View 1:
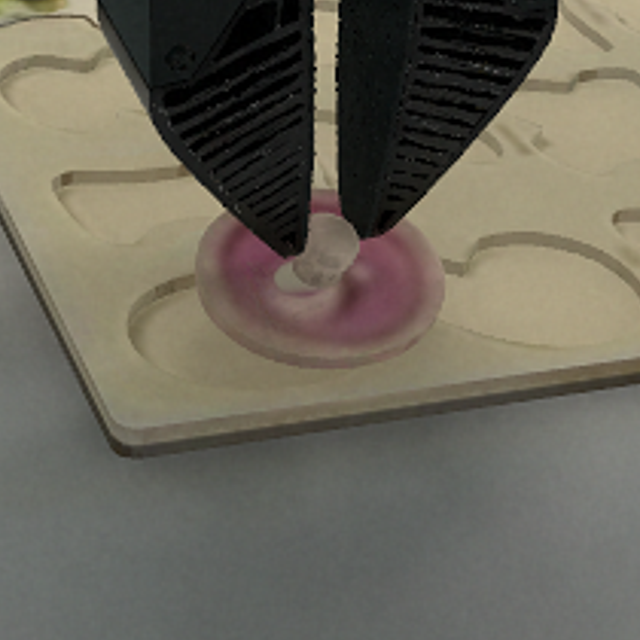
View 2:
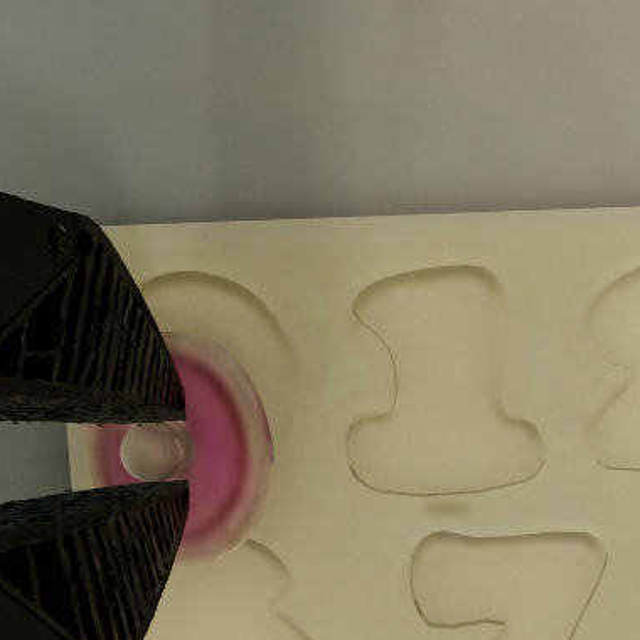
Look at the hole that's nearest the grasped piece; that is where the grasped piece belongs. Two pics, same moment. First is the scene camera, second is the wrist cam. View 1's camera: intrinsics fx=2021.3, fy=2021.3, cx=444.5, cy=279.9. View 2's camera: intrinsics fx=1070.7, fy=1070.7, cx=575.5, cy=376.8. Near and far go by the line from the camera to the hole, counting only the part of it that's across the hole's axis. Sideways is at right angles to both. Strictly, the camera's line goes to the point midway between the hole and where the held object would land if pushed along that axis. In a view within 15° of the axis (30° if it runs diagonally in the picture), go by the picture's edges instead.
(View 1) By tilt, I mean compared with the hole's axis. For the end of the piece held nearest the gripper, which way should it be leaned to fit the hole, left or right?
left
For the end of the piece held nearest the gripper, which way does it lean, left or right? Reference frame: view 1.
right
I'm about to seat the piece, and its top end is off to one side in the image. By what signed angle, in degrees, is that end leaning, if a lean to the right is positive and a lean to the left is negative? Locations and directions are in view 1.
8°
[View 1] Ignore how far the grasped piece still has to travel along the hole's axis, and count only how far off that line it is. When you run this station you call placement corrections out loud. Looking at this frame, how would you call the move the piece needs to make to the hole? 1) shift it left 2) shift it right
1
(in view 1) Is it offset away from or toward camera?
Away
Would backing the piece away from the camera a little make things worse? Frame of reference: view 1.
Yes
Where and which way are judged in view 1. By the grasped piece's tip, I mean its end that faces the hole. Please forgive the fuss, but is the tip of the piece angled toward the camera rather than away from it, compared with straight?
No
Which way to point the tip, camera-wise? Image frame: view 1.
Toward the camera.
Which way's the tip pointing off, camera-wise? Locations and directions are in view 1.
Away from the camera.
